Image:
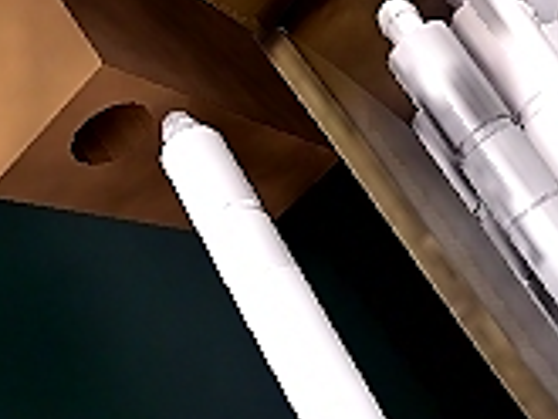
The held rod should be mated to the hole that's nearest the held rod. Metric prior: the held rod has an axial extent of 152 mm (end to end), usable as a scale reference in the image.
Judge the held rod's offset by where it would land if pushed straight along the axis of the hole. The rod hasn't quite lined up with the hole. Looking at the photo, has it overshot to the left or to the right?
It has overshot to the right.
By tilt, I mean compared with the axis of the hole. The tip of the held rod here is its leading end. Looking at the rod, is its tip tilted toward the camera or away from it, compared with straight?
away
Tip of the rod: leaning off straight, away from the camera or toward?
Away
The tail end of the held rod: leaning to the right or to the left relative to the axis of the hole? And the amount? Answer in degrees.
3.9 degrees left
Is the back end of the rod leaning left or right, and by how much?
Left, 3.9°
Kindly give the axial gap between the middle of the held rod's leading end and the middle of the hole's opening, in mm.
1.8
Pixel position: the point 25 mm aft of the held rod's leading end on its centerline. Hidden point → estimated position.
[228, 215]
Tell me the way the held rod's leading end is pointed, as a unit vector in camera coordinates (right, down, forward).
[-0.46, -0.74, 0.48]
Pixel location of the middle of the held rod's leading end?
[176, 123]
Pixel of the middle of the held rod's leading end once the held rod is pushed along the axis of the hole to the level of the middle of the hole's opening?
[171, 116]
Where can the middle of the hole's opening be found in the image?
[112, 134]
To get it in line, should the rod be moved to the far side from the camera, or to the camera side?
To the camera side, 4.9 mm.
